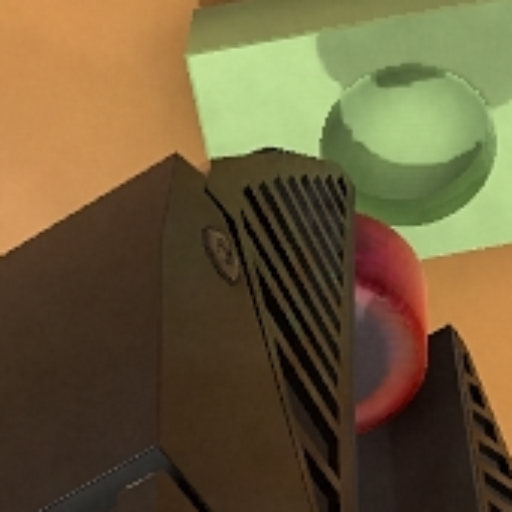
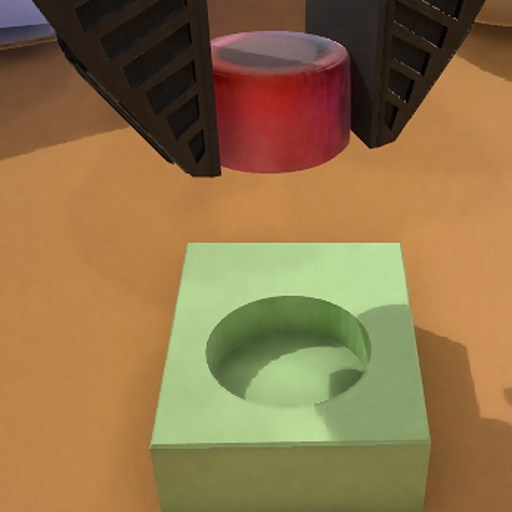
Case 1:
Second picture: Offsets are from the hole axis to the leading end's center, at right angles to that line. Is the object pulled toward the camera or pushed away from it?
pushed
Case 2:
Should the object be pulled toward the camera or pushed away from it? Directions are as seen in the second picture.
pulled
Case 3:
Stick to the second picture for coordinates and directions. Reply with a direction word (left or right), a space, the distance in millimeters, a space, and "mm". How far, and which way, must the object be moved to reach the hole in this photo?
right 2 mm
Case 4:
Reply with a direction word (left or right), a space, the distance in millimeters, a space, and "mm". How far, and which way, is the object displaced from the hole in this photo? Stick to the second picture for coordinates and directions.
left 2 mm
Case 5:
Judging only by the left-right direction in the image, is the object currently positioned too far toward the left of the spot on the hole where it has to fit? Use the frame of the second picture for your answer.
Yes
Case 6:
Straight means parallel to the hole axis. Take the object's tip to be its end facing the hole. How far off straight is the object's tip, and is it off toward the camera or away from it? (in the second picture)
6°, toward the camera
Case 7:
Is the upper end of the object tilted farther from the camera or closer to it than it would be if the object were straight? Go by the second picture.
farther
